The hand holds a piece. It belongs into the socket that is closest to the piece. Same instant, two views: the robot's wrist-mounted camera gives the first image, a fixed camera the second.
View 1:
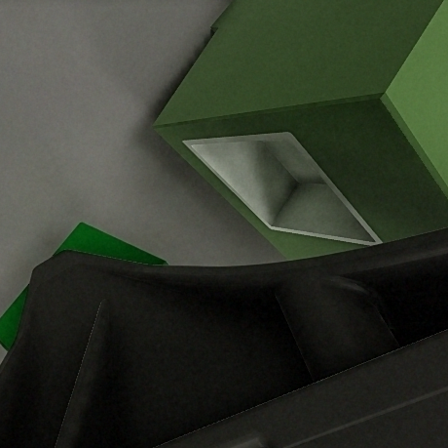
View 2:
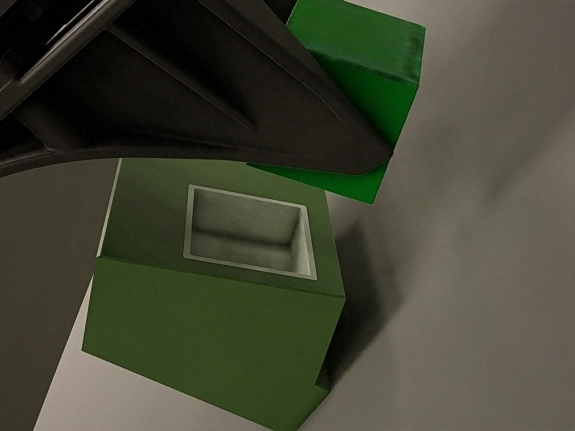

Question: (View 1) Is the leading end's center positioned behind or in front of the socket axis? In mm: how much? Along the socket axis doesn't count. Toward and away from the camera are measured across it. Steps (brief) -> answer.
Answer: View 1: leading end at (157, 280), socket at (278, 191)
View 2: leading end at (318, 150), socket at (249, 229)
Let g be the gap along the axis, d the offset away from view 1's camera, and s the offset to the right in view 1
s ≈ -14.0 mm
In view 1 it looks 36.0 mm out along the axis: 0.93 g + 0.38 d + 0.02 s = 36.0
In view 2 it looks 13.8 mm across the axis (right is positive): 0.72 d - 0.7 s = 13.8
Solving: g = 36.7 mm, d = 5.6 mm
Final answer: 5.6 mm behind
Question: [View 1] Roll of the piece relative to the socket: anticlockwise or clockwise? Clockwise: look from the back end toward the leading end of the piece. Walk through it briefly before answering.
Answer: Across its leading end, its midline runs from (118, 237) to (189, 316)
Matched to the socket, that would run from (110, 234) to (198, 321)
So it's rolled about 13° clockwise
Final answer: clockwise
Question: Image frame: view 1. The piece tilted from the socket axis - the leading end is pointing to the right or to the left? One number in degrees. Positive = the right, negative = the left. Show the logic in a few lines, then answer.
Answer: Leading end at (157, 280)
10 mm back along its center line: (134, 309)
If it were straight, that would be at (137, 311)
The difference has a component of 3.0 px to the left
At about 3.67 px/mm, that's 3.0 / 3.67 = 0.8 mm
Its back end leans asin(0.8 / 10) = 5° that way, so its leading end points to the right
Final answer: 5
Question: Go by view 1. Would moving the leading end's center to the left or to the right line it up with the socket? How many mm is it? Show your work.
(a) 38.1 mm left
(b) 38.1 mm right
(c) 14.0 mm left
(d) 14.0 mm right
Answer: Leading end at (157, 280), socket at (278, 191)
Gap along the axis ≈ 37.0 mm
Pushed straight in, it lands at (229, 171)
Its miss has a component of 51.8 px to the left
Scale that way ≈ 3.69 px/mm
Offset = 51.8 / 3.69 = 14.0 mm
Final answer: d
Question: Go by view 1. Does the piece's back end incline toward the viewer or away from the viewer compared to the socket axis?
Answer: toward
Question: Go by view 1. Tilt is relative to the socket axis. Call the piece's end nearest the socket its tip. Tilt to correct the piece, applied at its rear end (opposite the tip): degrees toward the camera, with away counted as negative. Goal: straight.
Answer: -4°
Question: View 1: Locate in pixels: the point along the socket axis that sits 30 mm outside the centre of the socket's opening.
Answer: (217, 285)
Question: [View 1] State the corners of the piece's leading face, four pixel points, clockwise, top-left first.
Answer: (80, 220), (166, 259), (235, 342), (151, 294)
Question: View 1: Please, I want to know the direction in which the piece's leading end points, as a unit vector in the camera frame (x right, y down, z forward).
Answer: [0.62, -0.77, 0.13]
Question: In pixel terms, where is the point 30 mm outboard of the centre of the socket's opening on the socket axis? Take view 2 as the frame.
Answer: (271, 150)
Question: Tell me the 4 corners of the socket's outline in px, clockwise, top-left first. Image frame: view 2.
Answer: (194, 188), (301, 207), (310, 275), (189, 254)
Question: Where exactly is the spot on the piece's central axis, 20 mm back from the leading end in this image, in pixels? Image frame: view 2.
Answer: (337, 93)
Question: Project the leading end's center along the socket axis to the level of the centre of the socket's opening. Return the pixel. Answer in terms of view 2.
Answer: (288, 250)
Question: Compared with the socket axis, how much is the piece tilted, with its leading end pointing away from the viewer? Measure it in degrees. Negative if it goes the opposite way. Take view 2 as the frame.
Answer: 6
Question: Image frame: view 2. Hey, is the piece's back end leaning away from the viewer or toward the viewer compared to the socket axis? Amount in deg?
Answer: 6 degrees toward
